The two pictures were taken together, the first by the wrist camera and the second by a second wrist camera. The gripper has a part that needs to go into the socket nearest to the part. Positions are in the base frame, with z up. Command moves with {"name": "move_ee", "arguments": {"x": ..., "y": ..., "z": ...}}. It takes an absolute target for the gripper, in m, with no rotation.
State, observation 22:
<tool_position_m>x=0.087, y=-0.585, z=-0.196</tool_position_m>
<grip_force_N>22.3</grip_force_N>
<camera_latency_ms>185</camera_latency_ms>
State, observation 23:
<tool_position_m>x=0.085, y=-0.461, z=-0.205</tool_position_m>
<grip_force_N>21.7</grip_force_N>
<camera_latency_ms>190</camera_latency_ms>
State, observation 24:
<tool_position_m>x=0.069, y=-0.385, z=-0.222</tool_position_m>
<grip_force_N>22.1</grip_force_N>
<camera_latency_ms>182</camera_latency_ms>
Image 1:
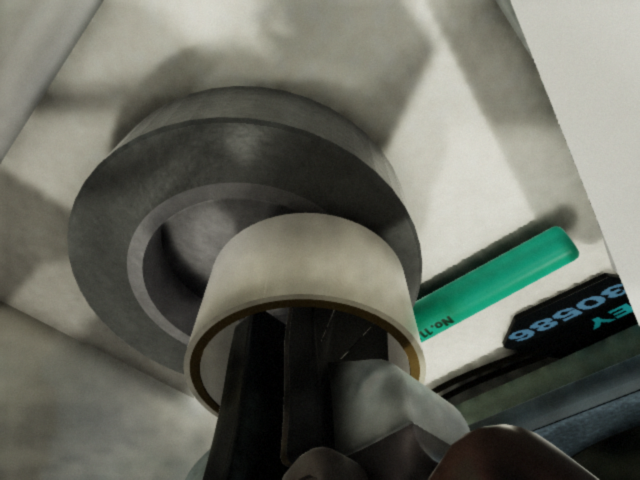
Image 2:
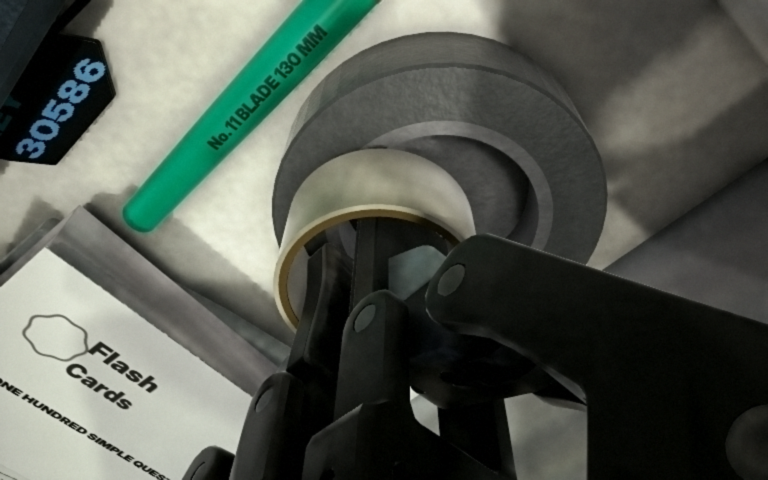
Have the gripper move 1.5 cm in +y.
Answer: {"name": "move_ee", "arguments": {"x": 0.069, "y": -0.370, "z": -0.222}}
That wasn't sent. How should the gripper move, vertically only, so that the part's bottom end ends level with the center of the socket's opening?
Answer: {"name": "move_ee", "arguments": {"x": 0.069, "y": -0.385, "z": -0.224}}
